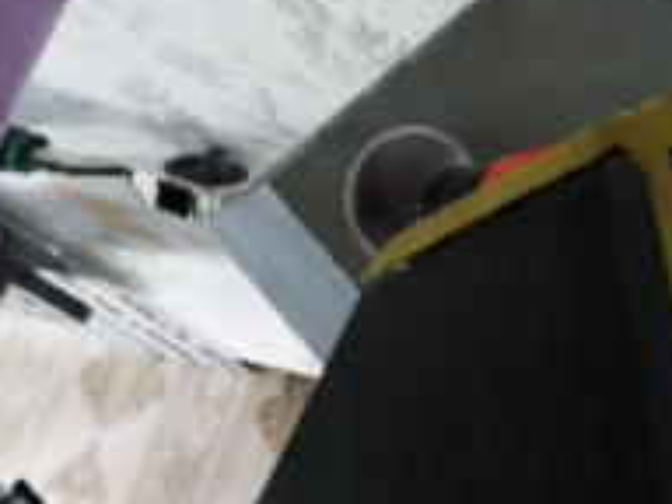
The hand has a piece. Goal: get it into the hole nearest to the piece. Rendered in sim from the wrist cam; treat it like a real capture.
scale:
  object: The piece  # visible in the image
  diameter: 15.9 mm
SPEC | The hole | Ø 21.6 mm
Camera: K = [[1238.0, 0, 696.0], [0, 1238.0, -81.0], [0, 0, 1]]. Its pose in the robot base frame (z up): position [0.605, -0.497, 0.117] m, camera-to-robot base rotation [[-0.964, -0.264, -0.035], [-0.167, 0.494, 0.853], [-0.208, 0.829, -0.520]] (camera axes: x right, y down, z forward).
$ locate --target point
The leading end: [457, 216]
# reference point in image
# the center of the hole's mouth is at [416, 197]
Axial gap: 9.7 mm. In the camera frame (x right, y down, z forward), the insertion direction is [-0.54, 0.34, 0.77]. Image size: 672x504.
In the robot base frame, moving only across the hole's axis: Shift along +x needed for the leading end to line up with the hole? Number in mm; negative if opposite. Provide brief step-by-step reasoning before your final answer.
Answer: Move toward the bottom of the picture ≈ -5.5 mm, along [-0.62, 0.27, 0.74]
Move to the far side ≈ -1.2 mm, along [-0.68, 0.30, -0.67]
x: -5.5 × -0.62 + -1.2 × -0.68 = 4.2 mm
Answer: +4.2

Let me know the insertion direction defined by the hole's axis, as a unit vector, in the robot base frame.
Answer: [0.41, 0.91, 0.00]

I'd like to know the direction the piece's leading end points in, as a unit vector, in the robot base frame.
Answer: [0.49, 0.87, 0.03]

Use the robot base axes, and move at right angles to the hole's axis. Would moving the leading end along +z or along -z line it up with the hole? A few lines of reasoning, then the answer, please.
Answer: Move toward the bottom of the picture ≈ -5.5 mm, along [-0.62, 0.27, 0.74]
Move to the far side ≈ -1.2 mm, along [-0.68, 0.30, -0.67]
z: -5.5 × 0.74 + -1.2 × -0.67 = -3.3 mm
Answer: -z

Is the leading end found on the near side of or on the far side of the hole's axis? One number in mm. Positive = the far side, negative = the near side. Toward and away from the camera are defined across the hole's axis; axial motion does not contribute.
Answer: +1.2

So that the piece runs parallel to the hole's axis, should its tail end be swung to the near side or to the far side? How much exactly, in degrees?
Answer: near side, 5°
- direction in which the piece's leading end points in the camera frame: [-0.62, 0.32, 0.71]
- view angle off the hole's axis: 23°
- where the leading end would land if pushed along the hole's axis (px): [434, 226]
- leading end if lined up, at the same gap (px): [438, 187]
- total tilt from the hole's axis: 6°
